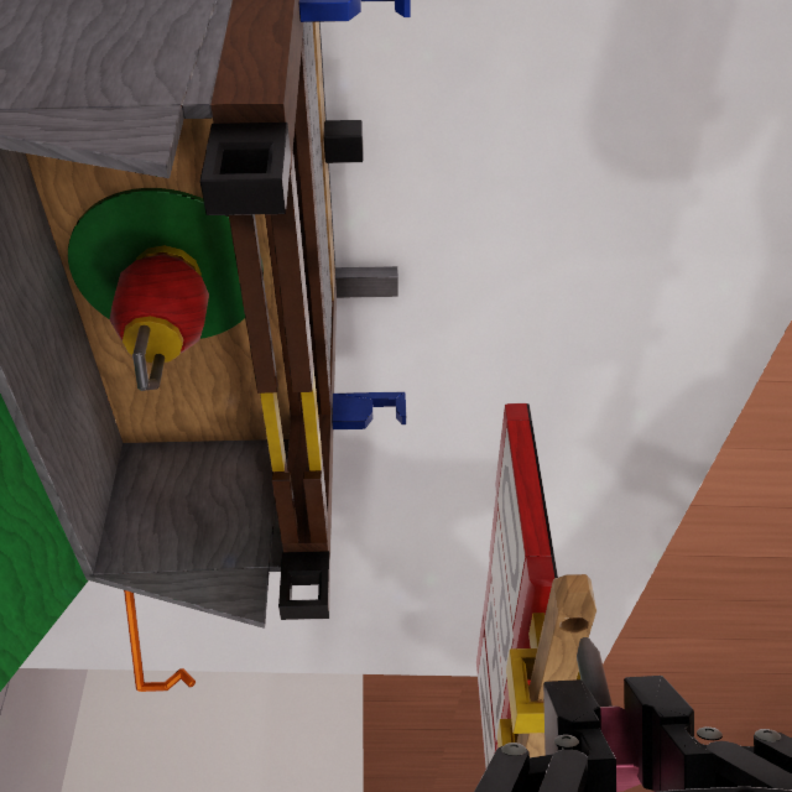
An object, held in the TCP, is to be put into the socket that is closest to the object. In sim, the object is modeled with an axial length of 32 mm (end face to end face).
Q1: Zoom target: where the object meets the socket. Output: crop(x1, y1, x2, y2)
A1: crop(490, 540, 730, 780)
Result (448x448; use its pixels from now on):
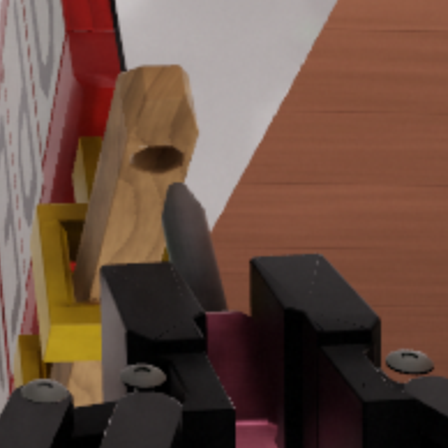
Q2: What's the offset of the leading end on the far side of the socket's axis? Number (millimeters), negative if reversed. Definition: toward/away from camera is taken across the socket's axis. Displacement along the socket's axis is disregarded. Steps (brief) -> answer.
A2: Leading end at (176, 185), socket at (157, 159)
Gap along the axis ≈ 6.6 mm
Pushed straight in, it lands at (167, 136)
Its miss has a component of 21.5 px to the near side
Scale that way ≈ 3.94 px/mm
Offset = 21.5 / 3.94 = 5.5 mm
=> -5.5
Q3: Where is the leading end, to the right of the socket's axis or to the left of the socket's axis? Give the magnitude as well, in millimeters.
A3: right, 1.8 mm
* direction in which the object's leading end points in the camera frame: [-0.06, -0.71, 0.70]
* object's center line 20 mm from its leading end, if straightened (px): (205, 346)
